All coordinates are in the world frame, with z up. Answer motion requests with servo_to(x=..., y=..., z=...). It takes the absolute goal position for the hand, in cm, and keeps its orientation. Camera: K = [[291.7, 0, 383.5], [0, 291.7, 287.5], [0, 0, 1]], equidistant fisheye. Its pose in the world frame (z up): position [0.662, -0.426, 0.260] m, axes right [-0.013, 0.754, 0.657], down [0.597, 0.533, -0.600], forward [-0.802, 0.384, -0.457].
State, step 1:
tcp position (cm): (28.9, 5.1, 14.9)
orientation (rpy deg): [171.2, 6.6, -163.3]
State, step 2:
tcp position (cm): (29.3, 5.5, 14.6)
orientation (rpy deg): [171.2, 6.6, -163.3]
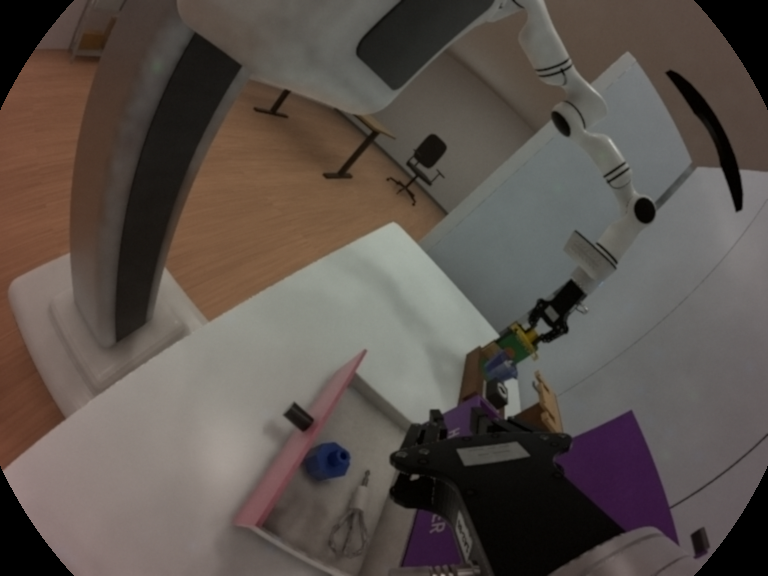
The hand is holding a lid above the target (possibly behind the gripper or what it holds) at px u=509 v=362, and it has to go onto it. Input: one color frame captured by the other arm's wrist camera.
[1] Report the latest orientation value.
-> [171.2, 6.6, -163.3]
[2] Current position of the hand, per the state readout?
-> (29.3, 5.5, 14.6)
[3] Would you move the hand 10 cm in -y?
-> servo_to(x=29.3, y=-4.5, z=14.6)
